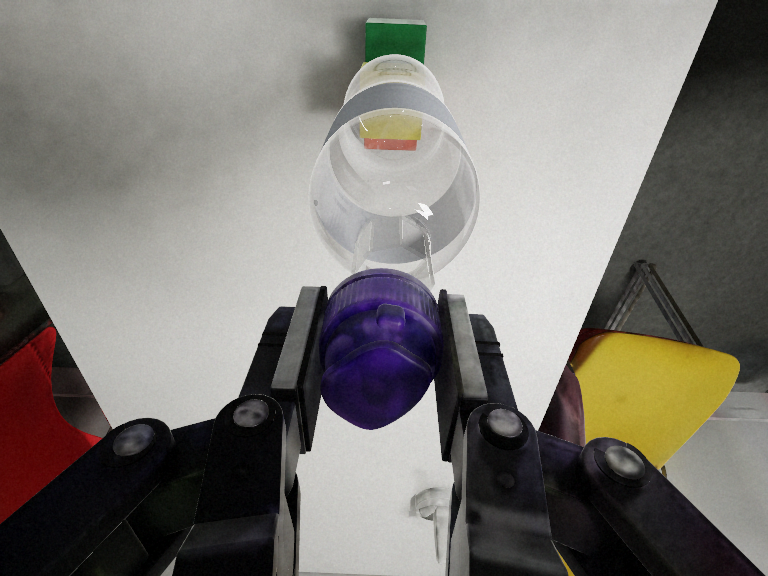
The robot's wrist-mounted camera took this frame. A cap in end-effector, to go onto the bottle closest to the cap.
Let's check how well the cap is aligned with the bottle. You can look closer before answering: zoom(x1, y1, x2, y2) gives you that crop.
zoom(270, 180, 560, 470)
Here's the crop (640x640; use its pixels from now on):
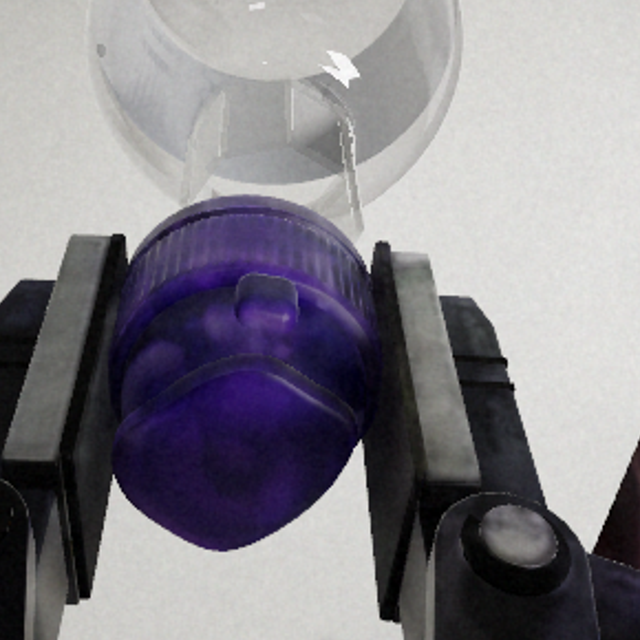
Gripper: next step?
Tilt the cap's rear end 8° farther from the camera, pivoting on its leading end. Move the cap 3.1 mm right. Then guide it straight on.
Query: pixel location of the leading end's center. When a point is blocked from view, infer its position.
x=247, y=308
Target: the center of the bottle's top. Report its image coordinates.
x=272, y=219
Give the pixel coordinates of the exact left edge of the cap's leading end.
x=118, y=306
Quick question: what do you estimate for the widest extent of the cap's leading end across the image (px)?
253
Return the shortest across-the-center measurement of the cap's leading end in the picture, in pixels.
217
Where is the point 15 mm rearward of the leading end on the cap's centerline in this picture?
x=243, y=381
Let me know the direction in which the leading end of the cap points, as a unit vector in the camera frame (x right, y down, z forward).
[0.02, -0.48, 0.88]
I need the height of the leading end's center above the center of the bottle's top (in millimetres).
19.5
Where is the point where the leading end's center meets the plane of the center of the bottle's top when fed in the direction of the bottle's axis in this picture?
x=250, y=220
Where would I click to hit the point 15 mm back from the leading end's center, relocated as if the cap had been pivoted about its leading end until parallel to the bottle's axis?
x=243, y=395
